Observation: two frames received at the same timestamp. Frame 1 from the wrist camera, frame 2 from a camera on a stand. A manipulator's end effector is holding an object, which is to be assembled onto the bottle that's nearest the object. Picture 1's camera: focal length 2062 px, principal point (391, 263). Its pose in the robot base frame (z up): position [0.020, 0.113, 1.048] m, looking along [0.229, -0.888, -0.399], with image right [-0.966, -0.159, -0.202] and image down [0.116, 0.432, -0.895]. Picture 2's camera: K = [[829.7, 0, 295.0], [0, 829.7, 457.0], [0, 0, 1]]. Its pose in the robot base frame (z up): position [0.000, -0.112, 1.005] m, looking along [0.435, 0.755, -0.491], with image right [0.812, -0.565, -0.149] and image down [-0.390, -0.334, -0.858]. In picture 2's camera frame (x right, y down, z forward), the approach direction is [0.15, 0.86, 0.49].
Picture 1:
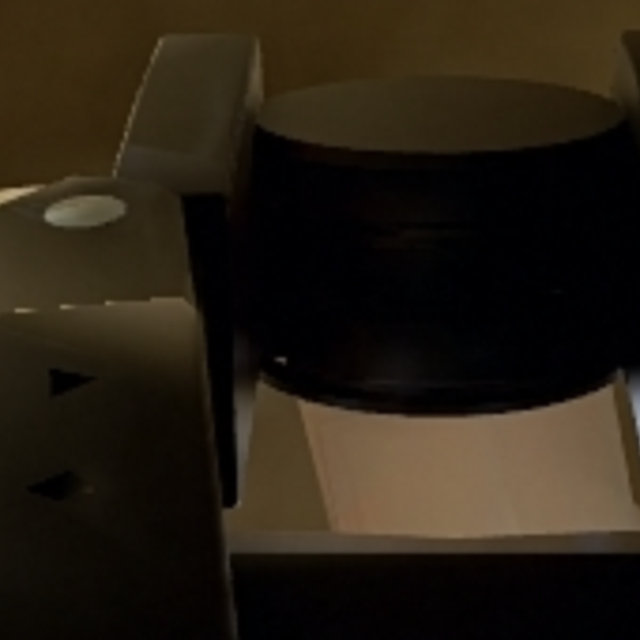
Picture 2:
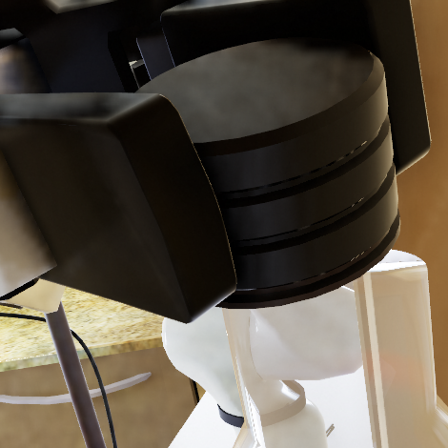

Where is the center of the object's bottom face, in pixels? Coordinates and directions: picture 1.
(438, 352)
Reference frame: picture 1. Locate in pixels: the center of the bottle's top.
(448, 360)
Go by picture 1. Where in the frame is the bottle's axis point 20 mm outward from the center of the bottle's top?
(398, 132)
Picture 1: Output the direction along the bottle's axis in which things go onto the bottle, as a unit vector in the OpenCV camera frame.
[0.20, 0.89, 0.40]
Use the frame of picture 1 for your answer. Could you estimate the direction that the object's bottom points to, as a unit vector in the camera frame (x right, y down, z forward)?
[0.01, 0.96, 0.27]
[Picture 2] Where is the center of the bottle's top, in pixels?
(322, 280)
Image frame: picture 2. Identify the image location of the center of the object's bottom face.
(279, 240)
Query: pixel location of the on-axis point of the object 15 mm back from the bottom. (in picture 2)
(253, 120)
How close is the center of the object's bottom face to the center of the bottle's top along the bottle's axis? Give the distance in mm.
4.2 mm
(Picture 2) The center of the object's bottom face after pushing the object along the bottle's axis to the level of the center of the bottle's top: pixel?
(285, 273)
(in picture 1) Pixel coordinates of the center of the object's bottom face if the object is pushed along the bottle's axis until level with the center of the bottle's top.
(448, 400)
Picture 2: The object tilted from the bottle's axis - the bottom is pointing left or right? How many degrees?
Right, 3°
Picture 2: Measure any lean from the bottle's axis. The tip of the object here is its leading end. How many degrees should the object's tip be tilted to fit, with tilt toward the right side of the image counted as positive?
-3°
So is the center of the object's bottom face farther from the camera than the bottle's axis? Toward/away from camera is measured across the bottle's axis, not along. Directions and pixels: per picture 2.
Yes
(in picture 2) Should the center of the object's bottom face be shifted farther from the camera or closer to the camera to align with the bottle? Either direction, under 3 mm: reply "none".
Closer
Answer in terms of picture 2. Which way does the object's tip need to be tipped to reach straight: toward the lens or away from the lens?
Toward the lens, by 14°.
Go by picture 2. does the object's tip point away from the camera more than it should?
yes
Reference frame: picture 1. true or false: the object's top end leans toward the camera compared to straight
false
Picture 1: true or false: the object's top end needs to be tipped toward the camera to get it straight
true
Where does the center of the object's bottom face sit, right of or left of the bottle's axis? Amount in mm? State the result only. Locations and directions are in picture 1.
Left, 0.7 mm
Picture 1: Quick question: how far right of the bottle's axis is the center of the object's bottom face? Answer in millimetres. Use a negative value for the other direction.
-0.7
